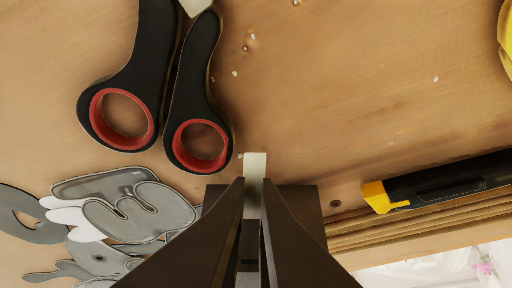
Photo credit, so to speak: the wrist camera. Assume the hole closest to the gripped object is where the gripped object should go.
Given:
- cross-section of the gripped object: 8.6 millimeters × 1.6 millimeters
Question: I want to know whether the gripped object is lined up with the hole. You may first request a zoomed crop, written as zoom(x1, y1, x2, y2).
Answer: zoom(160, 108, 340, 288)
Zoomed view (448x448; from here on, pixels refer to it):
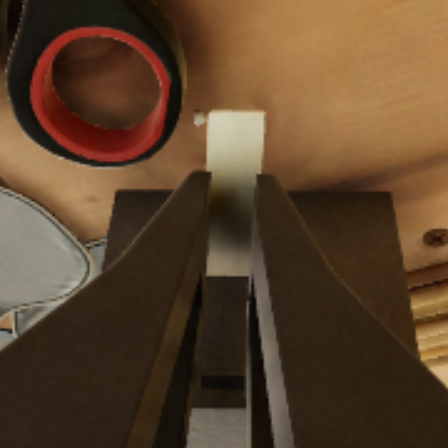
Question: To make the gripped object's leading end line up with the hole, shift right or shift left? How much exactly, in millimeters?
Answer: left, 1.2 mm
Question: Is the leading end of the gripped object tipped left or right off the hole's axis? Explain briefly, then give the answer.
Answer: Leading end at (228, 274)
20 mm back along its center line: (232, 169)
If it were straight, that would be at (223, 192)
The difference has a component of 10.7 px right
At about 6.74 px/mm, that's 10.7 / 6.74 = 1.6 mm
Its back end leans asin(1.6 / 20) = 5° that way, so its leading end points left
So: left
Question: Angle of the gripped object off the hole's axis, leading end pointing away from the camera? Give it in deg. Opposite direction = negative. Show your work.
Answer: Leading end at (228, 274)
20 mm back along its center line: (232, 169)
If it were straight, that would be at (223, 192)
The difference has a component of 25.4 px farther from the camera
At about 5.03 px/mm, that's 25.4 / 5.03 = 5.0 mm
Its back end leans asin(5.0 / 20) = 14° that way, so its leading end points closer to the camera
So: -14
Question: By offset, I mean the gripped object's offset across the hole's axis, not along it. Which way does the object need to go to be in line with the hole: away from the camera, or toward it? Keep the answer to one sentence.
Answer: It needs to go toward the camera.
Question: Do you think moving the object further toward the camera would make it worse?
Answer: No
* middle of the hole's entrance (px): (226, 382)
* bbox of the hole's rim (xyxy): [199, 375, 254, 389]
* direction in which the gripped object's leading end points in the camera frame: [-0.04, 0.90, 0.43]
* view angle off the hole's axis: 27°
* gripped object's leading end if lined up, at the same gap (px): (222, 320)
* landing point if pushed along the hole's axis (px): (231, 337)
